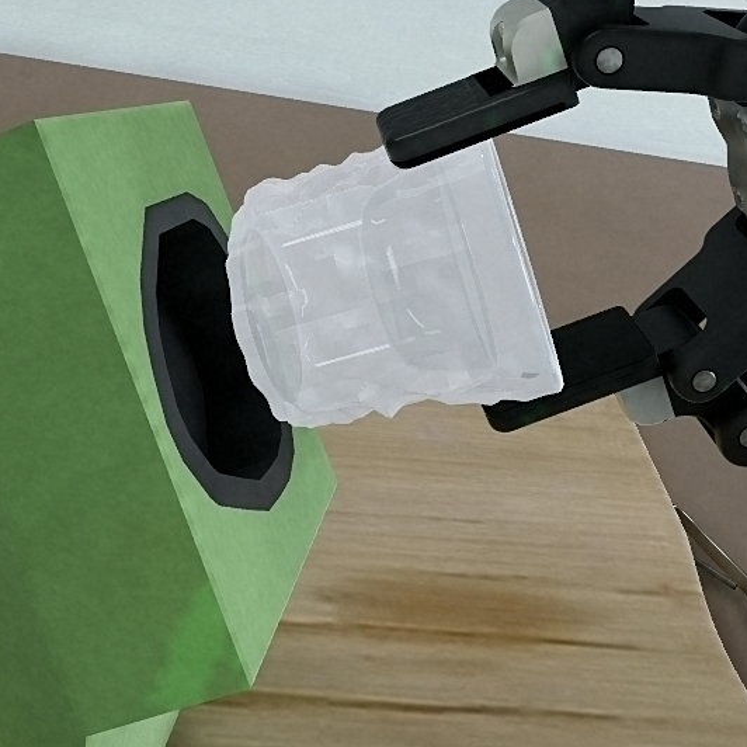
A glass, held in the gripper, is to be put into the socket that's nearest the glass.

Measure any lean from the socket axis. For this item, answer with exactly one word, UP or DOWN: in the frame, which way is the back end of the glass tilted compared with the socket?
DOWN
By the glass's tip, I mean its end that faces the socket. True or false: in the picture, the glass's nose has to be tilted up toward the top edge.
False
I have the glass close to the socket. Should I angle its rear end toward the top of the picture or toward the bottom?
Top
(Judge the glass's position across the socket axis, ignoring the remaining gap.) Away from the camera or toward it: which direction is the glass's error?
Away from the camera.
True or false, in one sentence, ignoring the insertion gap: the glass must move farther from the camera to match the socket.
False, it must not move farther from the camera.
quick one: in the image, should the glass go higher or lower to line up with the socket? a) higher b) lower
b
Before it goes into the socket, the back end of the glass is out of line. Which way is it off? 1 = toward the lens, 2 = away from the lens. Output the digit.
2
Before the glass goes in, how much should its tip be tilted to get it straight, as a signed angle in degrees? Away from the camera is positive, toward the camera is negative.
+2°
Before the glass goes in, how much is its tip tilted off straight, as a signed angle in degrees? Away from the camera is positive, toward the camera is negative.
-2°
